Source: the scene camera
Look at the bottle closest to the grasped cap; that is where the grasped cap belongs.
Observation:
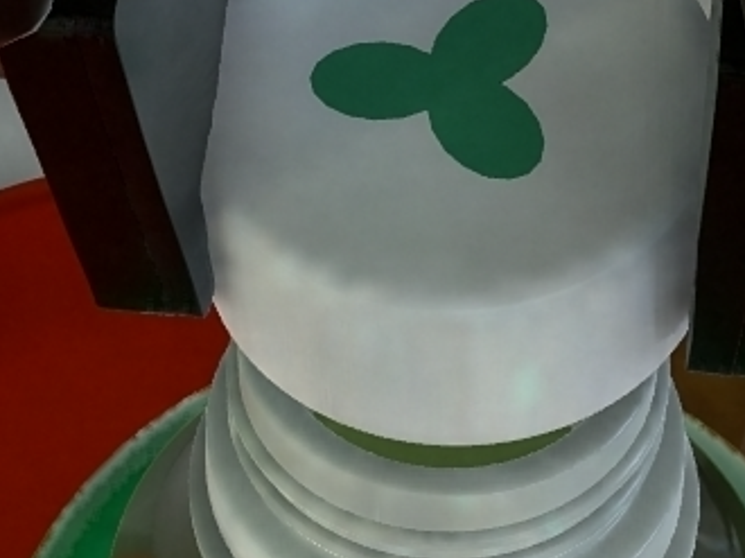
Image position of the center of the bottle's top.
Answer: (445, 321)

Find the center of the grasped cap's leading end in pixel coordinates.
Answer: (452, 232)

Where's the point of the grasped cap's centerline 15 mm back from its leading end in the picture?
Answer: (446, 95)

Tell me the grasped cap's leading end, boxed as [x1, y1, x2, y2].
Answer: [201, 29, 717, 453]

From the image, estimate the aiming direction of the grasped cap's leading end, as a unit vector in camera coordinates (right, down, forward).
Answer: [0.25, 0.54, 0.80]

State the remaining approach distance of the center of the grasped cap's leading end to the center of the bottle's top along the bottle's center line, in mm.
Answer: 4.4 mm

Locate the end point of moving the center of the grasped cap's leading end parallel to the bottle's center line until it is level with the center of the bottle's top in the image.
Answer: (451, 274)

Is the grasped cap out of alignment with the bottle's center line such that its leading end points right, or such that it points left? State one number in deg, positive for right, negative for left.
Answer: 2

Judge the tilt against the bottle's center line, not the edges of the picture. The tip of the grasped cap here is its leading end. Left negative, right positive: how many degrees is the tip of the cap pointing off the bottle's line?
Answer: 2°

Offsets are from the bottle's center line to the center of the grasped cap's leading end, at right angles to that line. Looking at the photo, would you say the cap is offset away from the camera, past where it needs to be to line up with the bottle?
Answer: Yes

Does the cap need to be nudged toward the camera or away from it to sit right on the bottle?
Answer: Toward it

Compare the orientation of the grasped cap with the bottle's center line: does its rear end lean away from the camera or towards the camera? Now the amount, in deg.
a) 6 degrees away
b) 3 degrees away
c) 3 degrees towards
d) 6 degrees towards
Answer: d

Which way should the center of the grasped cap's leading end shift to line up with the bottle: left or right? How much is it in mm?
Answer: left, 0.2 mm

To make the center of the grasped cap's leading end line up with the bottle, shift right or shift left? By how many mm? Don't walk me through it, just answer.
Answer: left, 0.2 mm
